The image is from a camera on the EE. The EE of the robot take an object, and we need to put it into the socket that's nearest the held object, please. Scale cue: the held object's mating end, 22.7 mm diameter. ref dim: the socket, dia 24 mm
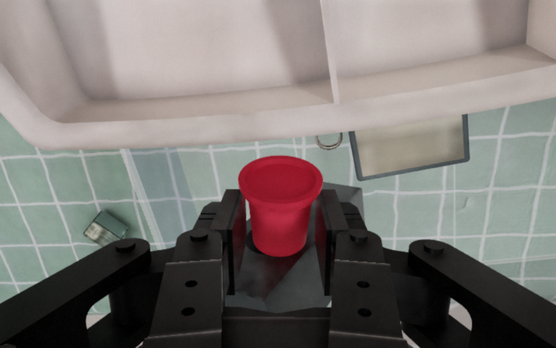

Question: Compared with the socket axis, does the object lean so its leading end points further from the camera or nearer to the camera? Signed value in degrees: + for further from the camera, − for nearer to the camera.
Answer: 9
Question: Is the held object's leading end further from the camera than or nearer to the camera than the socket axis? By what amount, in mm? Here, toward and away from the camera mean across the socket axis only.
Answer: nearer, 7 mm
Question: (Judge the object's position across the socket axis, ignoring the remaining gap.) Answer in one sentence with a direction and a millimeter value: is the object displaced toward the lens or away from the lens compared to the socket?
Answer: It is displaced 7 mm toward the lens.
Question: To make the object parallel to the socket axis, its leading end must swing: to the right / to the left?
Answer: right
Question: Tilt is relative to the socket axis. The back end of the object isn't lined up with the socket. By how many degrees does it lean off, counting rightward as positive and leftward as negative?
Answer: +9°
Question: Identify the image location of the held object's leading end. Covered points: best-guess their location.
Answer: [279, 241]
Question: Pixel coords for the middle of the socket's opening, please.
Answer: [274, 236]
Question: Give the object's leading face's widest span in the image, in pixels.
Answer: 50 px
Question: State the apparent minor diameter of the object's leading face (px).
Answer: 35 px
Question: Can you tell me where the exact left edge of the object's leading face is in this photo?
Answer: [254, 243]
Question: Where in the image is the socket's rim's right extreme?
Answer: [302, 230]
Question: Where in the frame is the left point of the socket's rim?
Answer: [245, 241]
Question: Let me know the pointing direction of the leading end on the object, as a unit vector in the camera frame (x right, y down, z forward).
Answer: [-0.01, 0.83, 0.56]
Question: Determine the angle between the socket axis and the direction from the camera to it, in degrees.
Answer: 56°
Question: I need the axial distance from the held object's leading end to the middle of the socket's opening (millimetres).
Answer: 2 mm
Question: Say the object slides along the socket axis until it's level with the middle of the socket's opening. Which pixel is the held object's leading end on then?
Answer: [280, 245]
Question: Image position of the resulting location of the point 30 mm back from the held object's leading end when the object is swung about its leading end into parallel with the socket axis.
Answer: [266, 173]
